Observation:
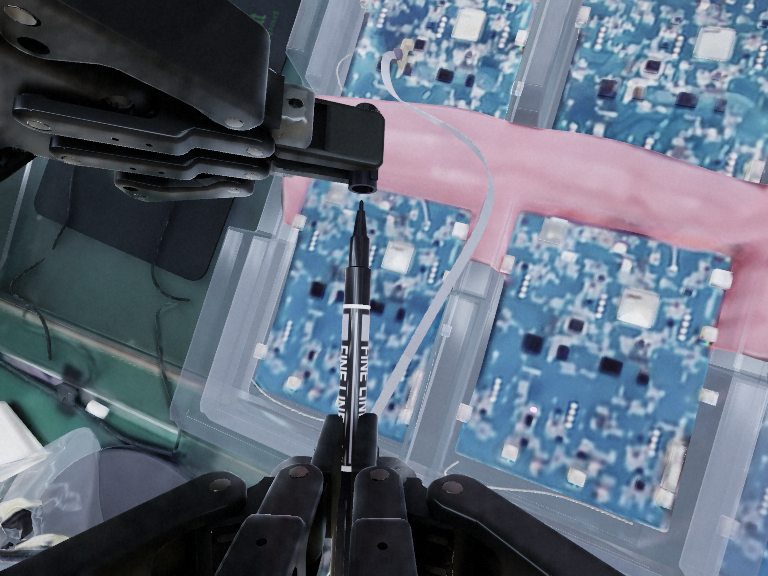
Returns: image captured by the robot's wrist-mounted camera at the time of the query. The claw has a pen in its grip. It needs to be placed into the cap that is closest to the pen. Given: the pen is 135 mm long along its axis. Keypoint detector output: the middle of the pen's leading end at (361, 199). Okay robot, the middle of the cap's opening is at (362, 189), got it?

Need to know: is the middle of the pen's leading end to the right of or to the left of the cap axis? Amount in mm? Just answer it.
Left, 0.1 mm
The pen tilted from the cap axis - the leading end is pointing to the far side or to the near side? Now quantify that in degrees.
0°
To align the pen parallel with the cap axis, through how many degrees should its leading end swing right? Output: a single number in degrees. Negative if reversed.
+1
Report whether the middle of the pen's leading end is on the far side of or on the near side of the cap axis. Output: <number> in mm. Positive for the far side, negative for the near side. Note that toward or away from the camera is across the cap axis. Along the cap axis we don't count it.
+1.8
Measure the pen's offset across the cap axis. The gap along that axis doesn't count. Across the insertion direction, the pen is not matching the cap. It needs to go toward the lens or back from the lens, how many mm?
Toward the lens, 1.8 mm.
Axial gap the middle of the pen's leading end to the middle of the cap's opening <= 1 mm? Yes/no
No
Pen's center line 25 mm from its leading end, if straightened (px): (357, 265)
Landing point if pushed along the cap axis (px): (362, 190)
